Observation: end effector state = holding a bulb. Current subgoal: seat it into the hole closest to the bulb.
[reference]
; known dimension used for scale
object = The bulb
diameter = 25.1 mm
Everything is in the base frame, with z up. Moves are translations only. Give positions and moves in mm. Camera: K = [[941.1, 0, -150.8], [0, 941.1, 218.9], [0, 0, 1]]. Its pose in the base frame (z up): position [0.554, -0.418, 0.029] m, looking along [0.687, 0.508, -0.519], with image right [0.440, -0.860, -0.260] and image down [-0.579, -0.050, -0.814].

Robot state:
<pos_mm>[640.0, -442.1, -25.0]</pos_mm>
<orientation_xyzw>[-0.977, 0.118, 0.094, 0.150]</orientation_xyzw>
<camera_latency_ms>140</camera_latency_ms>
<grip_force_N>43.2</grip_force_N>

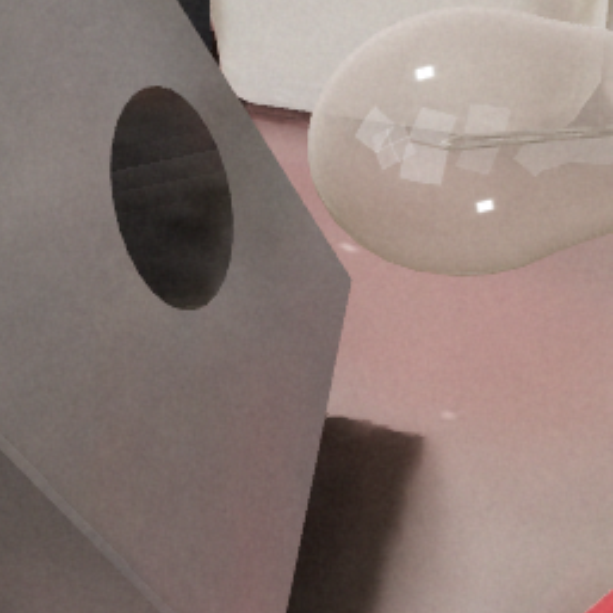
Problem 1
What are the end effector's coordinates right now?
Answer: [640.0, -442.1, -25.0]
